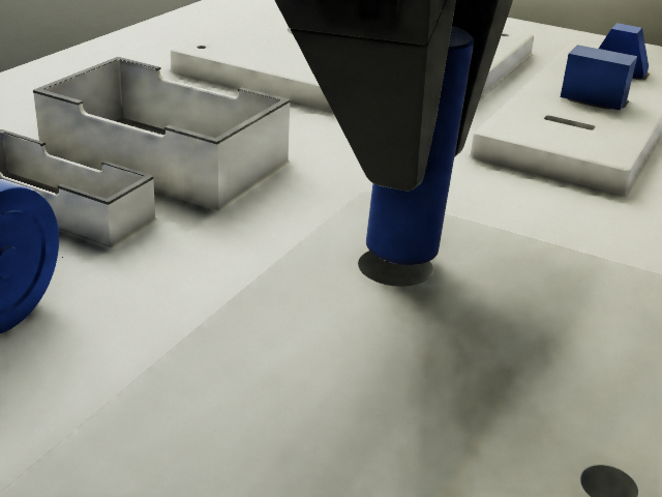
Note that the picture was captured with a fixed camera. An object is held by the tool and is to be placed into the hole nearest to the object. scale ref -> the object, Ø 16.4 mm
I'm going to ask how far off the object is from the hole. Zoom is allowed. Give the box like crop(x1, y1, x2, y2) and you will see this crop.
crop(340, 170, 470, 300)
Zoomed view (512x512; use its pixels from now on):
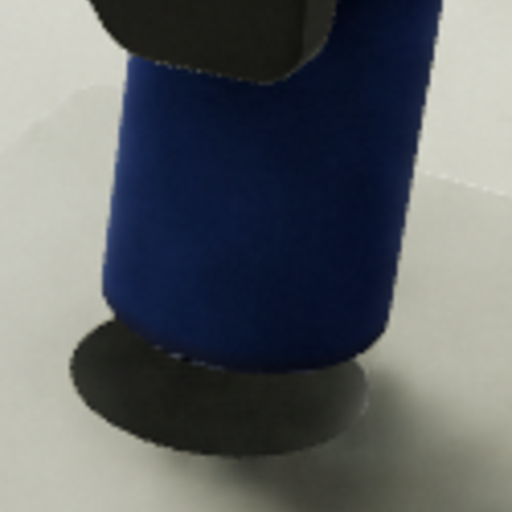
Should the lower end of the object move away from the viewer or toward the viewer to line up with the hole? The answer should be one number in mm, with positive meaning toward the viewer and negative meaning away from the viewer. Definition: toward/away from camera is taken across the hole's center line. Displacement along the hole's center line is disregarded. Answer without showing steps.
1.4
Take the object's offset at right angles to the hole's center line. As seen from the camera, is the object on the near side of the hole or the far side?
far
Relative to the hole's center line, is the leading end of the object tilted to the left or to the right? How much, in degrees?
left, 2°
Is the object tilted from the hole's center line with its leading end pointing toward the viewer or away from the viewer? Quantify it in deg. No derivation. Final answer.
away, 1°
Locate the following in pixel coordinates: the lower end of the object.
(244, 303)
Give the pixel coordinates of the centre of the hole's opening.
(219, 376)
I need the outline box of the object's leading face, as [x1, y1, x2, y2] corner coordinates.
[100, 231, 388, 380]
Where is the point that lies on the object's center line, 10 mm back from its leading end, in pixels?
(266, 149)
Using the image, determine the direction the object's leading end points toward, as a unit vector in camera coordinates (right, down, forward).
[-0.08, 0.85, 0.51]
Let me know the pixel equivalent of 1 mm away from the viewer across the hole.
8.9
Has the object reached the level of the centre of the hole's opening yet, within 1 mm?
no
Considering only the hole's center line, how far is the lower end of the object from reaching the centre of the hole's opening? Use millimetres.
4.2 mm
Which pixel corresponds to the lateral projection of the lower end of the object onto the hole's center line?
(226, 313)
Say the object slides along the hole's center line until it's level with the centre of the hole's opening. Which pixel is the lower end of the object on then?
(237, 365)
